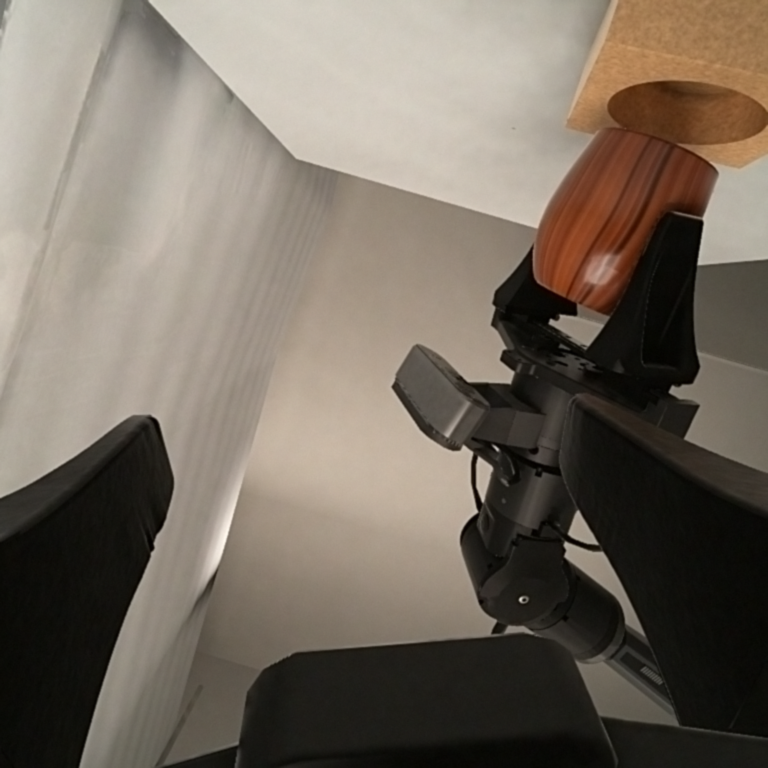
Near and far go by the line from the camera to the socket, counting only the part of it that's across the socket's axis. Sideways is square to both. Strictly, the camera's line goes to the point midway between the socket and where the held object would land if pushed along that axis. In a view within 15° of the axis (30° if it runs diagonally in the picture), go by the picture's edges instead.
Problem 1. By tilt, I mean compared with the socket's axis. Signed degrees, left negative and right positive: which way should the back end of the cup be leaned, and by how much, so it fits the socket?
+10°
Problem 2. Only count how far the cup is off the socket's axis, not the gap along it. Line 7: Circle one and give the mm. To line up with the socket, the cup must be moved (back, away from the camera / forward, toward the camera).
Back, away from the camera, 5 mm
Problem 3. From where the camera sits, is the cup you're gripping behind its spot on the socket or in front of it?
In front
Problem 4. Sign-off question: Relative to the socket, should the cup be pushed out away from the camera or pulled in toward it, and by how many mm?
Out away from the camera, 5 mm
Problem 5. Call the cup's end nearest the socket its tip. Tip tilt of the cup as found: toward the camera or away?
As found, the tip is tilted 7° toward the camera.
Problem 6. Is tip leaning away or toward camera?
toward
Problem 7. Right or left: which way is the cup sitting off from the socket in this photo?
left
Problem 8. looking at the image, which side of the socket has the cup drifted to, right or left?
left
